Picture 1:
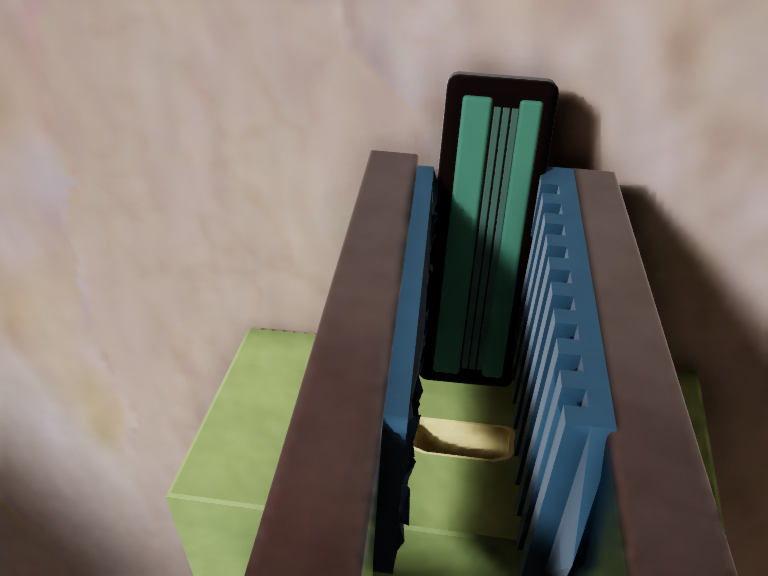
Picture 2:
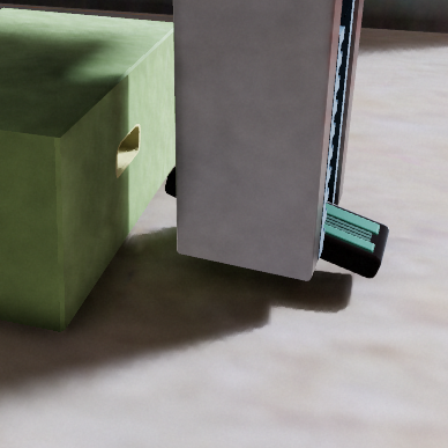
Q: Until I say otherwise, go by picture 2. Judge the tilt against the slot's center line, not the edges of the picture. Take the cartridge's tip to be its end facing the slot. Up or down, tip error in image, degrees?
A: Up 14°
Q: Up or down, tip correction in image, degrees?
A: Down 14°
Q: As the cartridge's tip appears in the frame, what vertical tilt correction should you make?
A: Tip tilted down
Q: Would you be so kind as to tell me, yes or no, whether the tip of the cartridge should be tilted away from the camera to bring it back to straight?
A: Yes
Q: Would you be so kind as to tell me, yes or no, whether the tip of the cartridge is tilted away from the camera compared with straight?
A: No
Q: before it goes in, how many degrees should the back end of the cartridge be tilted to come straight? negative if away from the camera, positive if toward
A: +2°
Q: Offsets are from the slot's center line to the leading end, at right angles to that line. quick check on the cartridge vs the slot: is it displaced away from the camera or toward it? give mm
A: away from the camera, 0.9 mm
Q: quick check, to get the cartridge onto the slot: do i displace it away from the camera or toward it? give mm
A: toward the camera, 0.9 mm
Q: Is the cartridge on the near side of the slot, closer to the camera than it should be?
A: No
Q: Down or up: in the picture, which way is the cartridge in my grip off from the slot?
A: down
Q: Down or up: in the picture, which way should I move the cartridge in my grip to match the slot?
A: up
